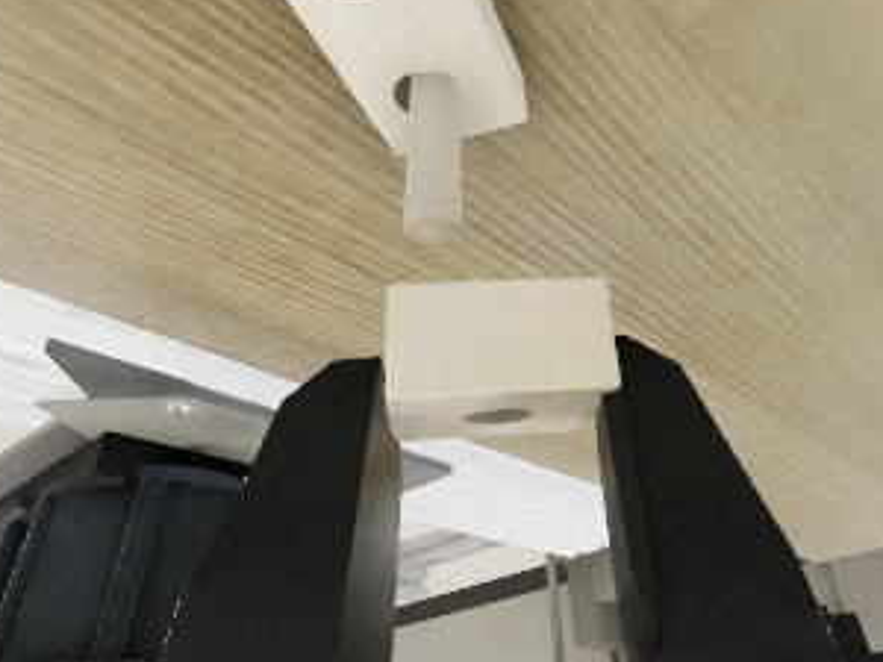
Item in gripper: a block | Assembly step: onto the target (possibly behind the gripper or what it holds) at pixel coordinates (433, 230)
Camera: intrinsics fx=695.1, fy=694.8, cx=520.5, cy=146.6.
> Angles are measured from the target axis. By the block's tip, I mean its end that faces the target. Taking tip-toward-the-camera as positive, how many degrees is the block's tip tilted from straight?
11 degrees

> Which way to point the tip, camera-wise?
Away from the camera.

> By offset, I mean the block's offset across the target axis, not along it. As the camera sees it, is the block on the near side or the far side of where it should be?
the far side

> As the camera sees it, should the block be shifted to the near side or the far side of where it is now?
the near side

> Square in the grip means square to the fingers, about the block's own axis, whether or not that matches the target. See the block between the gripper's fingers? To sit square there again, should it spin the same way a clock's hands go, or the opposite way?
It should spin the opposite way to a clock's hands, by 9°.

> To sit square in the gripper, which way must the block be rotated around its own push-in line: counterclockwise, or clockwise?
It must be rotated counterclockwise, by 9 degrees.

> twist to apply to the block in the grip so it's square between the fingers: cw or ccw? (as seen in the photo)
ccw

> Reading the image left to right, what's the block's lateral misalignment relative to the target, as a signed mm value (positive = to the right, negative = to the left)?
+9 mm

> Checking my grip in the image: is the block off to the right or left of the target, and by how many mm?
Right, 9 mm
